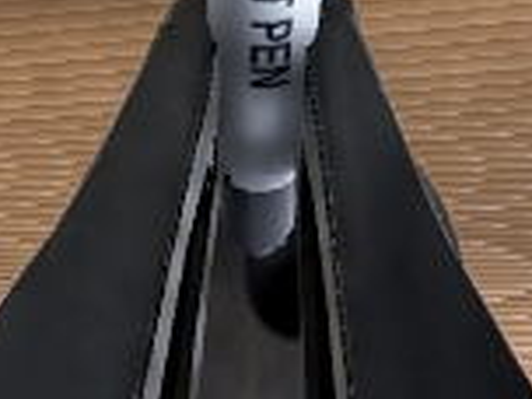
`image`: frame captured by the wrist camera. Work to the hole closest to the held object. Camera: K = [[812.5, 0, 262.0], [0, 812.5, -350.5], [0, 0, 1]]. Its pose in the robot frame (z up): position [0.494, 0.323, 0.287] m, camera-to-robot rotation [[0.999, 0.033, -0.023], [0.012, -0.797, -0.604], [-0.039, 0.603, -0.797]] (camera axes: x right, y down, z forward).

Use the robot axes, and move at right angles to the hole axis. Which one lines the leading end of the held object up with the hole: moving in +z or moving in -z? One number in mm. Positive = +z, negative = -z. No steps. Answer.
+2
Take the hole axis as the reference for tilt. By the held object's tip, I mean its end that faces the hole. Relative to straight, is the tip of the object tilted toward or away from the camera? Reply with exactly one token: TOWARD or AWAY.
TOWARD
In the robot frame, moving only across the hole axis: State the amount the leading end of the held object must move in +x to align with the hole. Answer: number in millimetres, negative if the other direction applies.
+5
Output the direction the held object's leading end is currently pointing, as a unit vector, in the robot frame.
[-0.01, -0.99, 0.15]
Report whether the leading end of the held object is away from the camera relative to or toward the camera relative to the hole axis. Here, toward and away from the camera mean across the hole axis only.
away
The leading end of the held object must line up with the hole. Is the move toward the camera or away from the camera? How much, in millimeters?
toward, 2 mm
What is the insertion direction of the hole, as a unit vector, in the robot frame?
[0.00, -1.00, 0.00]
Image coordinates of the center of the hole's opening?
(295, 276)
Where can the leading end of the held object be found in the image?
(256, 249)
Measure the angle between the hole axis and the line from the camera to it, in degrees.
15°
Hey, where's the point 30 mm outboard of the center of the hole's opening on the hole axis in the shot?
(306, 183)
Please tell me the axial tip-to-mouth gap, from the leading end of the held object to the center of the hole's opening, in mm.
1 mm
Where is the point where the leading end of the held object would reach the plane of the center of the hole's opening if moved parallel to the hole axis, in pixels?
(256, 251)
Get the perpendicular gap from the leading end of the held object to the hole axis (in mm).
6 mm
